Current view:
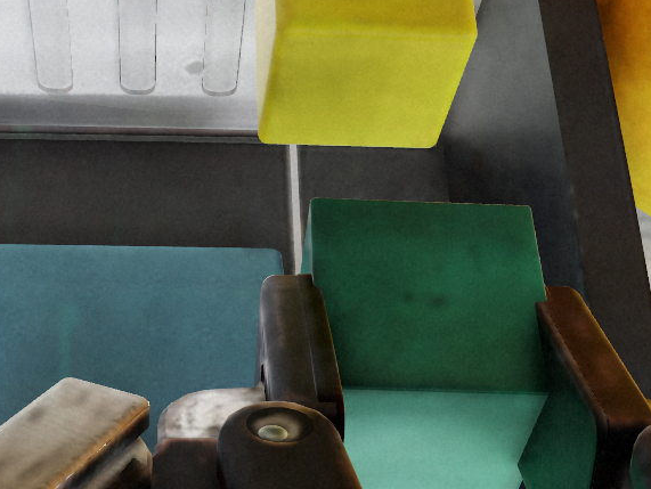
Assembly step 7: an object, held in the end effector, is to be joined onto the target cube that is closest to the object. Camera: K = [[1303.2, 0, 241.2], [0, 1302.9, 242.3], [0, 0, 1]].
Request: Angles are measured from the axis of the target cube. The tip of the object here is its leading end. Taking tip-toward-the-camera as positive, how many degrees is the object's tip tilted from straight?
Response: -10 degrees

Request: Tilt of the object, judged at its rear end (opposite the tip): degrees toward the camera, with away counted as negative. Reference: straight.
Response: 10°

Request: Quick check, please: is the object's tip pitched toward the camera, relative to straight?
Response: No

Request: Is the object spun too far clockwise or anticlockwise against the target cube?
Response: anticlockwise

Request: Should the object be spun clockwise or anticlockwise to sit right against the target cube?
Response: clockwise

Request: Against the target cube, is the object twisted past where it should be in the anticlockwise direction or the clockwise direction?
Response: anticlockwise

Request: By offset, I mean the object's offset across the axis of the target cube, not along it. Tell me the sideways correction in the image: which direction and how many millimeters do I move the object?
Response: Left, 4 mm

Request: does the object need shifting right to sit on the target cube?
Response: no

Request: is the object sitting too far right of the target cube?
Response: yes
